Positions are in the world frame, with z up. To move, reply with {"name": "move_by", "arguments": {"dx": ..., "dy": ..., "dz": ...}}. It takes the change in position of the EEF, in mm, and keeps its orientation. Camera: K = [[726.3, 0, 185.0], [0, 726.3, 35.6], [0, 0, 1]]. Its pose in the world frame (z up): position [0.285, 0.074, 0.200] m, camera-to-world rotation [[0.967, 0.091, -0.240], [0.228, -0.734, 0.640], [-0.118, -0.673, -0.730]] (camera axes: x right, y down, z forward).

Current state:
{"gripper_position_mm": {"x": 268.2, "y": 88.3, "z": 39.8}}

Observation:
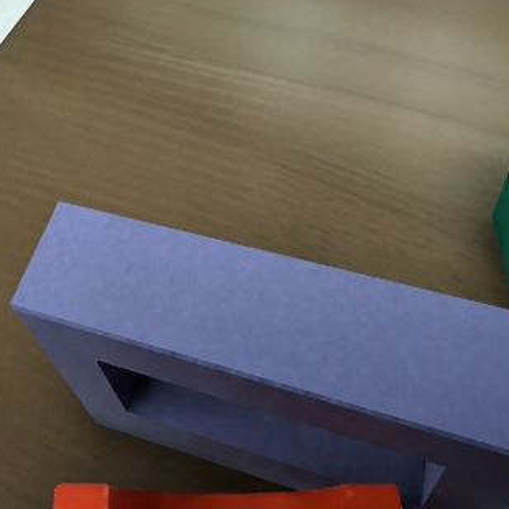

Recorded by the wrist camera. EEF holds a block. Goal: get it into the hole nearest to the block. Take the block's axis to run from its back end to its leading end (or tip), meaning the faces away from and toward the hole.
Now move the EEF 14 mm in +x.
{"name": "move_by", "arguments": {"dx": 14.0, "dy": 0.0, "dz": 0.0}}
